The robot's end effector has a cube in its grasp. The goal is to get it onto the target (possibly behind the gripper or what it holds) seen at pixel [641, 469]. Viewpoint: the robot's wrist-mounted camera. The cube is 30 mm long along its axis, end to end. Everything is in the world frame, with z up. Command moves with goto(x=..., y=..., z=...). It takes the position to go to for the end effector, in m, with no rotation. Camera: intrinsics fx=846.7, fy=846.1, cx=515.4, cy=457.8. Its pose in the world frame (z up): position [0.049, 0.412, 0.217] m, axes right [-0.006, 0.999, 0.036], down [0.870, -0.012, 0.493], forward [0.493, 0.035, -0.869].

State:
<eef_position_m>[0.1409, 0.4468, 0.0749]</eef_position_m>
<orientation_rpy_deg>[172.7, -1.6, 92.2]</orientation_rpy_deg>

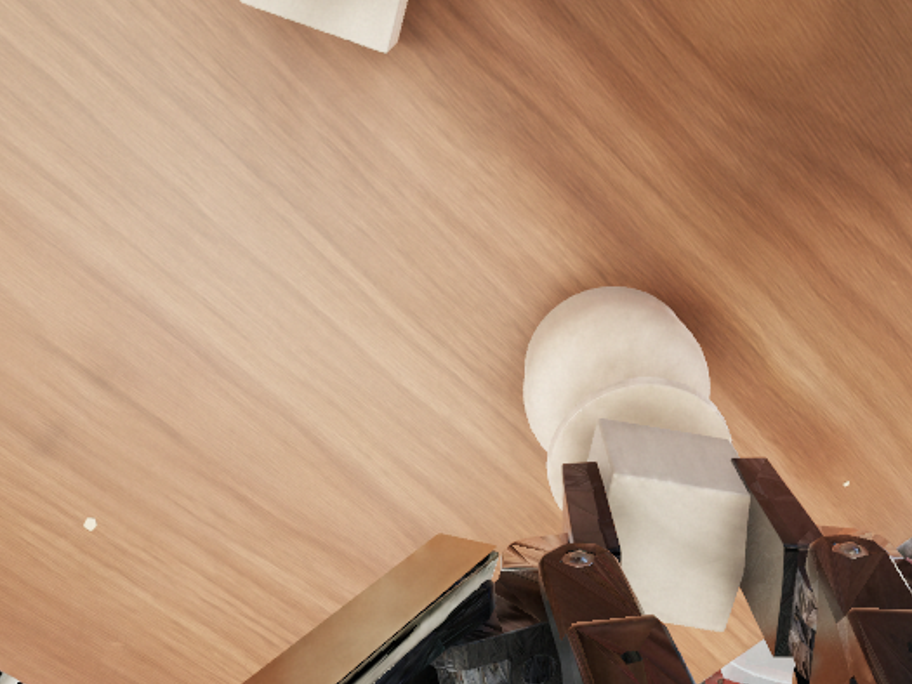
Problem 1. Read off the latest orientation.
[172.7, -1.6, 92.2]
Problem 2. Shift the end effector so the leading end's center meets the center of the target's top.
goto(x=0.1390, y=0.4462, z=0.0697)
